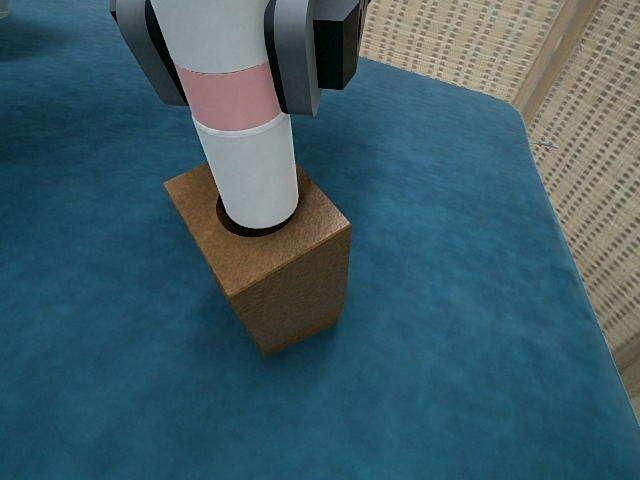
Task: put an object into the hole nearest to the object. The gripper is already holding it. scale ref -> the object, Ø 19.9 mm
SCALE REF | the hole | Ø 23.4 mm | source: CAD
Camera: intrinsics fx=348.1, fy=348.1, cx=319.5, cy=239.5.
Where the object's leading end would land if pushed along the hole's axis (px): (264, 209)
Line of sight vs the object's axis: 44°
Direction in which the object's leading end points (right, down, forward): [0.02, 0.59, 0.81]
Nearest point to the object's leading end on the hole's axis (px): (254, 195)
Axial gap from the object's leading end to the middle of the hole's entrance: 3 mm
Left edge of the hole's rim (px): (216, 213)
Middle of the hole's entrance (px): (257, 202)
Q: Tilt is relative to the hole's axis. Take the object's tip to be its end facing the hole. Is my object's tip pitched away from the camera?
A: No.
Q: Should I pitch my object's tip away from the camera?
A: Yes.
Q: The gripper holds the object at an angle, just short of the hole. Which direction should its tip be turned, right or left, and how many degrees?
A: Right, 2 degrees
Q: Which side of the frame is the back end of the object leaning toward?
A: Right
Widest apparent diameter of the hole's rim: 83 px
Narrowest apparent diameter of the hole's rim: 64 px
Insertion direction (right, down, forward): [0.03, 0.52, 0.85]
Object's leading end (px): (262, 201)
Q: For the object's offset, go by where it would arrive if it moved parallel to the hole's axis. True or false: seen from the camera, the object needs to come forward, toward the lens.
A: False
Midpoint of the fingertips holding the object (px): (235, 48)
